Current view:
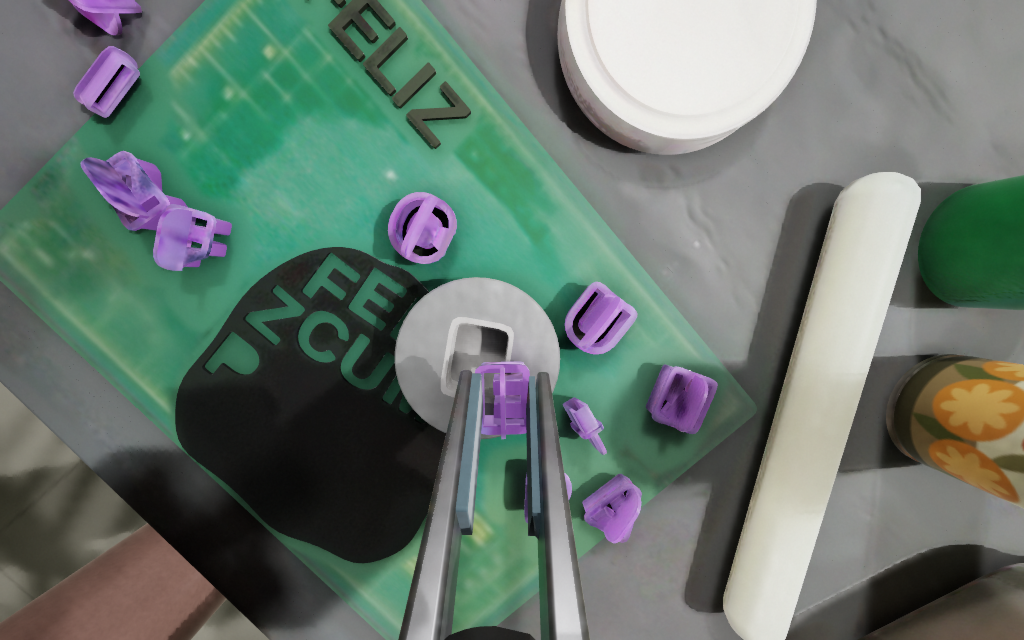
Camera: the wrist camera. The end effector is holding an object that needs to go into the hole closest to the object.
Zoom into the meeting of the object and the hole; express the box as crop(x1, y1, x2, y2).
crop(390, 250, 630, 490)
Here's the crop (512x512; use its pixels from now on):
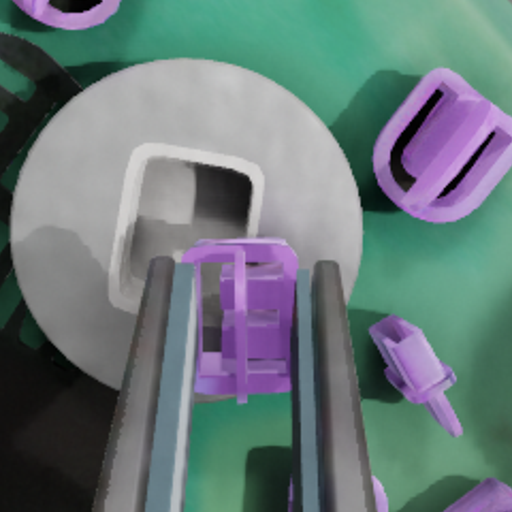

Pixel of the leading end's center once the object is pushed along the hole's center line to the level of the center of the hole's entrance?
[242, 293]

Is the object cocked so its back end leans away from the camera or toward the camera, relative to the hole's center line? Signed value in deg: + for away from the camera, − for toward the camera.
+1

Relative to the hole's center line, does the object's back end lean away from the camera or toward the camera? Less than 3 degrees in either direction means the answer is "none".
none

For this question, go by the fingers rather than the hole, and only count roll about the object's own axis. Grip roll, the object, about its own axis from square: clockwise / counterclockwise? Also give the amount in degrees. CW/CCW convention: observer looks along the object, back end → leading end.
3 degrees counterclockwise

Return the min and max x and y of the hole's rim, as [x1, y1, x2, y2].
[114, 151, 260, 319]

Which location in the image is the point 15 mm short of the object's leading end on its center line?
[241, 327]

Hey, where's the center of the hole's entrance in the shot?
[187, 236]

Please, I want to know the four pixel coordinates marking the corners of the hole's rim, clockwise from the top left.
[139, 151], [260, 173], [233, 319], [114, 298]

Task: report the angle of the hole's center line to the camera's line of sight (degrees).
14

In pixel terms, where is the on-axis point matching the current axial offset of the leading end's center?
[185, 241]

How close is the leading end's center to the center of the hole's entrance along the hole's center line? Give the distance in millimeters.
Unclear when looking along the axis: roughly 0 to 15 mm. A look from the side would settle it.

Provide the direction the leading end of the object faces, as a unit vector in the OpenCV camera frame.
[-0.01, -0.13, 0.99]

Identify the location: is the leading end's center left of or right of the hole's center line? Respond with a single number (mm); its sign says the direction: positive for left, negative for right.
-12.4

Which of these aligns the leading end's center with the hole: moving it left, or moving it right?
left

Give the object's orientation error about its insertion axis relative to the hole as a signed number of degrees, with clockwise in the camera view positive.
-11°

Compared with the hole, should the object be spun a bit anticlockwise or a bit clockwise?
clockwise

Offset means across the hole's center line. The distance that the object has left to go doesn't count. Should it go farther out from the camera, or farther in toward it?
Farther in toward the camera, 9.7 mm.

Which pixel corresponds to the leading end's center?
[242, 299]

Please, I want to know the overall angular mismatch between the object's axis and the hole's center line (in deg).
1
